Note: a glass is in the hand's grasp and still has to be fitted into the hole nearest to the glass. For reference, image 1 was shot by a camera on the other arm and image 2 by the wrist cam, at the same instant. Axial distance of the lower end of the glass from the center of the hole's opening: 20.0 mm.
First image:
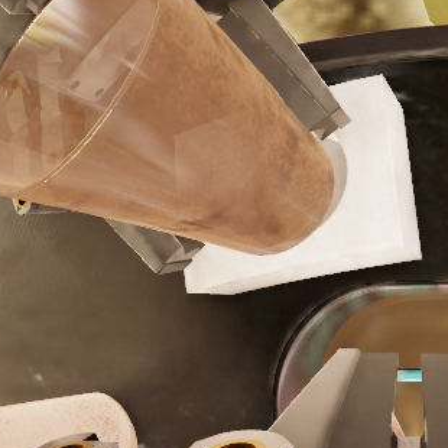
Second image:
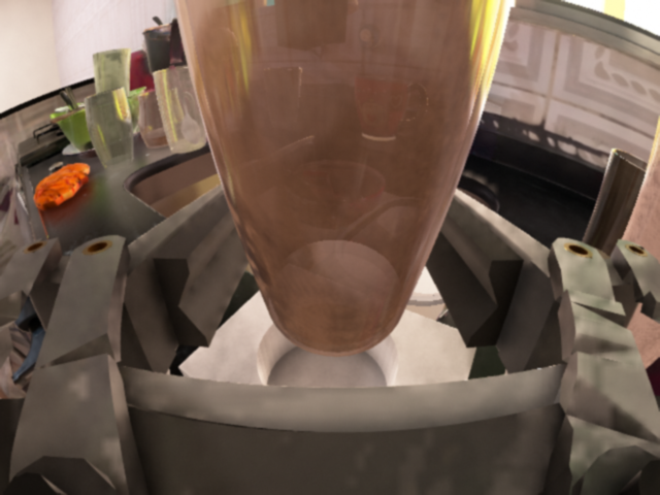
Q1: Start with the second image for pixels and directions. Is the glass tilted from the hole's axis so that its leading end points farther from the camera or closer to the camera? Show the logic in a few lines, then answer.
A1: If it were straight, the glass would be seen about 45° from end-on
It's seen about 35° from end-on
Its back end leans 45 - 35 = 10° closer to the camera, so its leading end points farther from the camera
Answer: farther
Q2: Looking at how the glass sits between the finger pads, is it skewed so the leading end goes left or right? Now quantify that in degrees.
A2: 0°
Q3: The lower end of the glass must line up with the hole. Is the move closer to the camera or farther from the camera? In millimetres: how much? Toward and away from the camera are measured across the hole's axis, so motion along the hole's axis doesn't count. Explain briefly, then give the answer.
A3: The second image: leading end at (335, 297), hole at (327, 354)
The first image: leading end at (276, 194), hole at (284, 179)
Let g be the gap along the axis, d the offset away from the second image's camera, and s the offset to the right in the second image
s ≈ 2.3 mm
In the second image it looks 21.8 mm out along the axis: 0.56 g + 0.83 d - 0.01 s = 21.8
In the first image it looks -0.5 mm out along the axis: 0.47 g - 0.82 d + 0.32 s = -0.5
Solving: g = 19.9 mm, d = 12.9 mm
Answer: 12.9 mm closer
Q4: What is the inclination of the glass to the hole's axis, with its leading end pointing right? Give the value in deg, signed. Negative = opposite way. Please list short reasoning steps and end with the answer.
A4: Leading end at (335, 297)
50 mm back along its center line: (338, 186)
If it were straight, that would be at (340, 173)
The difference has a component of 1.8 px left
At about 3.61 px/mm, that's 1.8 / 3.61 = 0.5 mm
Its back end leans asin(0.5 / 50) = 1° that way, so its leading end points right
Answer: 1
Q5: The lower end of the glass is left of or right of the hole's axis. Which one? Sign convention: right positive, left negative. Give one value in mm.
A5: 2.3
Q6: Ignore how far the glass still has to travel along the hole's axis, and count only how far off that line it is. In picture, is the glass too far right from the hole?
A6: Yes
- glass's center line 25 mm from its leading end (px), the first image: (242, 173)
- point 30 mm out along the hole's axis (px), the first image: (253, 162)
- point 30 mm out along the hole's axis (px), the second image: (328, 303)
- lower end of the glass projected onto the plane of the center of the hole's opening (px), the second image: (334, 330)
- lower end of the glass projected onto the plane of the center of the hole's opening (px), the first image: (295, 204)
